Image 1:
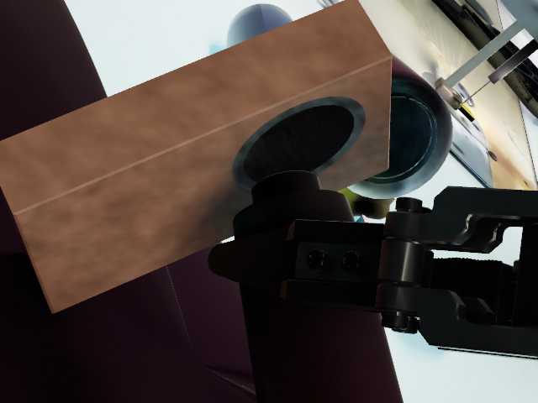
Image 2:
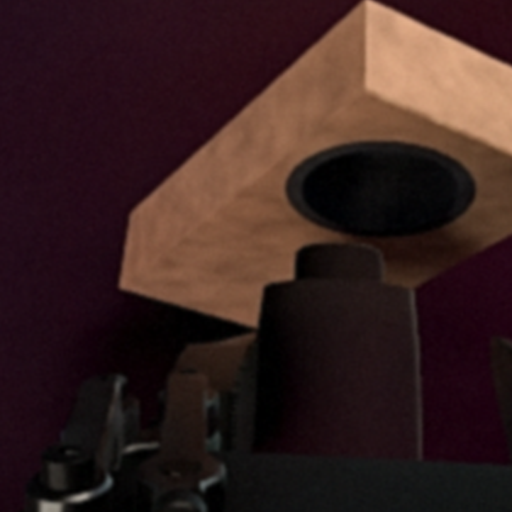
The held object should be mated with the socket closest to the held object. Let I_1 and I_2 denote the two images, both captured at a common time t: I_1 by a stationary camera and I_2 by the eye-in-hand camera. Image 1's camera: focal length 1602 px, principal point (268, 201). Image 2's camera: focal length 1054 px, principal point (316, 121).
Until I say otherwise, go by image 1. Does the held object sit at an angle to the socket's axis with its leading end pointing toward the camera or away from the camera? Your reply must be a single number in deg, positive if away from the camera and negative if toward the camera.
-7

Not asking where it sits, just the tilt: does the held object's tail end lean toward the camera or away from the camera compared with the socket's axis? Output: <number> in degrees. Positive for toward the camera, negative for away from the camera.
-7

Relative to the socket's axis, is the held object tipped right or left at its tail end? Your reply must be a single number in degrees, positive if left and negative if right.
16

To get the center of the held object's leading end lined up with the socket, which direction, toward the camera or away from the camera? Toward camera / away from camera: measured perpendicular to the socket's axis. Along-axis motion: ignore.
away

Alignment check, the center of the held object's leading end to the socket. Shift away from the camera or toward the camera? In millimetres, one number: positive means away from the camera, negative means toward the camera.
6
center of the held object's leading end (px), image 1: (284, 182)
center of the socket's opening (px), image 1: (299, 145)
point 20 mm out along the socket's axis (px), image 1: (330, 201)
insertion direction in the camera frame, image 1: [-0.42, -0.78, 0.46]
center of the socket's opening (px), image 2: (380, 192)
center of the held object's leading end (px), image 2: (339, 249)
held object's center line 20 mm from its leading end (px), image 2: (337, 343)
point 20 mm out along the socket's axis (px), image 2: (379, 276)
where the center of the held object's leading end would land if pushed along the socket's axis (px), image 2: (340, 205)
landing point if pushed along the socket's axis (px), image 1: (267, 151)
